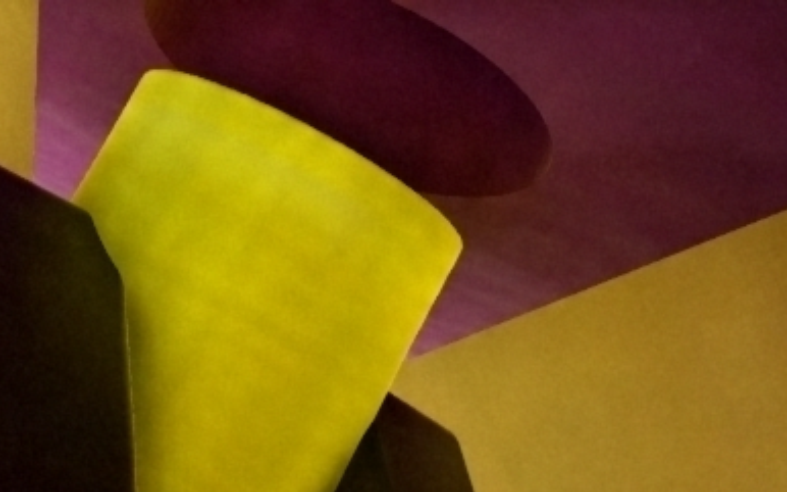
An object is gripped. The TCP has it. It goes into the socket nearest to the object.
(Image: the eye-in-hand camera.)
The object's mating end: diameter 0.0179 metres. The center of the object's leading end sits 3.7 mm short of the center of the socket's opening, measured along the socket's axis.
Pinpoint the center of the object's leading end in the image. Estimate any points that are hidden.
x=302, y=162

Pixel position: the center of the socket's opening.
x=341, y=90

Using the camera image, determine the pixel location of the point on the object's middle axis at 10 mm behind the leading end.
x=192, y=360

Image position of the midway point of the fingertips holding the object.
x=100, y=436

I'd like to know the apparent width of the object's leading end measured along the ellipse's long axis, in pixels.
362

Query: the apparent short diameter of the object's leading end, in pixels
66

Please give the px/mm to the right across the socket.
22.6

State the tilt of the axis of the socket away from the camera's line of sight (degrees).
67.7

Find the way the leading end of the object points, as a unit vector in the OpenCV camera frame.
[0.48, -0.87, -0.05]

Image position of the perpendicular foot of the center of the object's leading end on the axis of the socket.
x=308, y=163

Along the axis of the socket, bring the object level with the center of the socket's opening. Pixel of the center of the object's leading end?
x=334, y=89

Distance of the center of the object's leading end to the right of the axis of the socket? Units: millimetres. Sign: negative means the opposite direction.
0

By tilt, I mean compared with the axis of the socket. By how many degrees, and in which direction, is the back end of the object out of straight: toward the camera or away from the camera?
8.9°, away from the camera

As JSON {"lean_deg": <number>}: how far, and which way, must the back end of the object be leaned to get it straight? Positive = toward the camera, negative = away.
{"lean_deg": 8.9}
